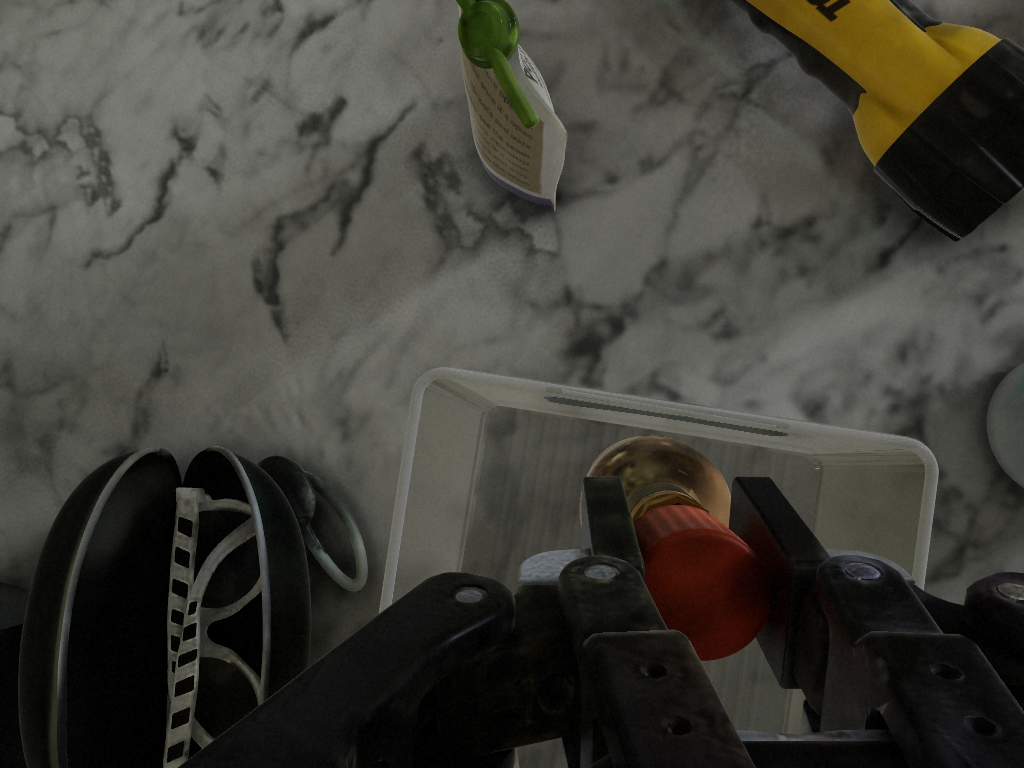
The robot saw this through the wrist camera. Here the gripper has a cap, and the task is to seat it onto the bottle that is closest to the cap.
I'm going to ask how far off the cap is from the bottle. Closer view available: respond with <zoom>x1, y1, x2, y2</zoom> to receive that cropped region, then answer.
<zoom>580, 430, 820, 670</zoom>
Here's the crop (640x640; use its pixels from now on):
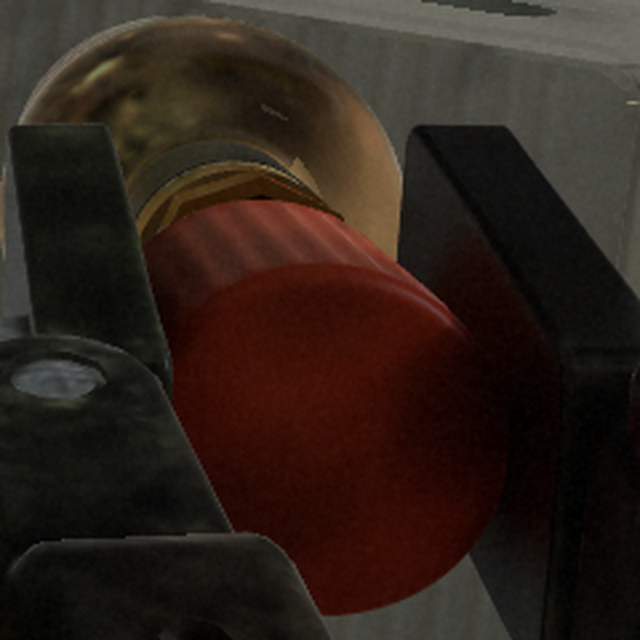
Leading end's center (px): (260, 357)
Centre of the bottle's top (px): (255, 290)
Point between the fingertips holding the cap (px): (246, 253)
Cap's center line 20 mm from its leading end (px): (325, 466)
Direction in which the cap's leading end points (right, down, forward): [-0.01, -0.13, 0.99]
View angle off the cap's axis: 22°
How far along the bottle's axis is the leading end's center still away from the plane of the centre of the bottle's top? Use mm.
Hard to tell when looking along the axis: roughly 30 to 52 mm. A side view would settle it.
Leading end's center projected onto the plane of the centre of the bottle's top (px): (227, 301)
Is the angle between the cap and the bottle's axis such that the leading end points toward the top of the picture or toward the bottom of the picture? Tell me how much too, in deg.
Up, 12°
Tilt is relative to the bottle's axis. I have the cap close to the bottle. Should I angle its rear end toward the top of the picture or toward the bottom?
Top
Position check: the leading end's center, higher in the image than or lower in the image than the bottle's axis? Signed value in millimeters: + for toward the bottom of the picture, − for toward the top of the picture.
+1.0
